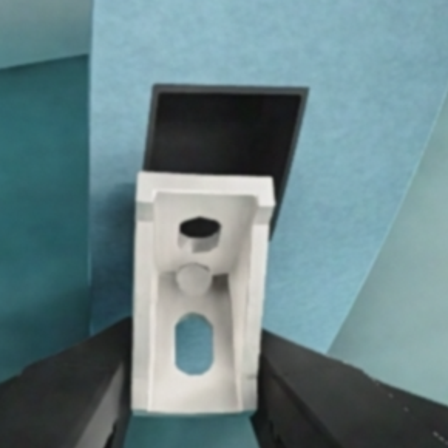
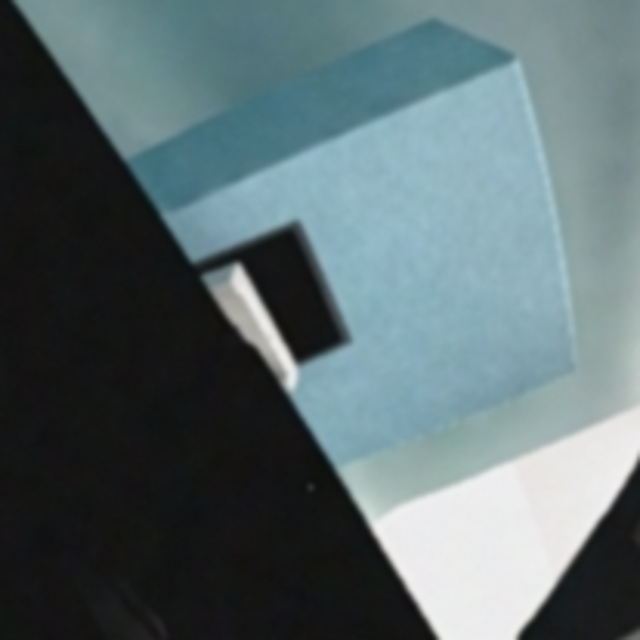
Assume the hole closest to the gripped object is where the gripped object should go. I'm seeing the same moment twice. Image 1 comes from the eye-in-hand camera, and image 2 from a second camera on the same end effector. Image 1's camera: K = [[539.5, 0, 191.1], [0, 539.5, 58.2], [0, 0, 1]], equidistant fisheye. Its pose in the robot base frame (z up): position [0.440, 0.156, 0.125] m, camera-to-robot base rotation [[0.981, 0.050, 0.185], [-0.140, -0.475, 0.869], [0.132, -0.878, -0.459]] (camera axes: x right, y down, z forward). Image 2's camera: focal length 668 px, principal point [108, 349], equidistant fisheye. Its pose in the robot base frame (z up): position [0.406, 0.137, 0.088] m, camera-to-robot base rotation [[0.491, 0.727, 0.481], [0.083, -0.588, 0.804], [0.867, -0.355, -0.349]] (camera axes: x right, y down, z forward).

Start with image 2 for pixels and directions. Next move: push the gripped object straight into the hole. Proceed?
No. Swing the gripped object's tail end 14° to the right, pivoting on its leading end. Twist it 4° clockwise, as seen from its tail end. Shift the gripped object 6.4 mm to the right and 1.3 mm away from the viewer. Then guide it straight in.
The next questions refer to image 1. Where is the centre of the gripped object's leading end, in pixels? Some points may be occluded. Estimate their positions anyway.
[197, 226]
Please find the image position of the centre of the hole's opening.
[217, 174]
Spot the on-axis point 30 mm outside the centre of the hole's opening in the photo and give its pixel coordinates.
[261, 329]
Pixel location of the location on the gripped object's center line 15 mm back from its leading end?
[198, 313]
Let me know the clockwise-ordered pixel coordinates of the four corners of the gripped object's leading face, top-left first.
[133, 171], [275, 176], [246, 267], [136, 264]
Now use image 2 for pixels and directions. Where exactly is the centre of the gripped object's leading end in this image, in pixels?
[184, 347]
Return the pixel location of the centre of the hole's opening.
[226, 327]
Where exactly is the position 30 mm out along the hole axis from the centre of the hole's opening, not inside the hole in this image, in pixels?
[240, 471]
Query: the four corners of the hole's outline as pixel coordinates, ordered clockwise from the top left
[99, 310], [290, 224], [344, 344], [170, 413]
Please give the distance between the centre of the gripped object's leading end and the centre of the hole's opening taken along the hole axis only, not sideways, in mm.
6.4
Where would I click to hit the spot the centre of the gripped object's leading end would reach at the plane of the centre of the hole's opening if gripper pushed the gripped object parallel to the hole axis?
[183, 323]
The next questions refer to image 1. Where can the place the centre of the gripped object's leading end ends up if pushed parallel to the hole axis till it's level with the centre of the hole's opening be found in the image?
[191, 199]
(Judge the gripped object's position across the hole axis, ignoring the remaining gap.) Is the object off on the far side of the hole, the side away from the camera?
Yes
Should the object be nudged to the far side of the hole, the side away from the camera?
No
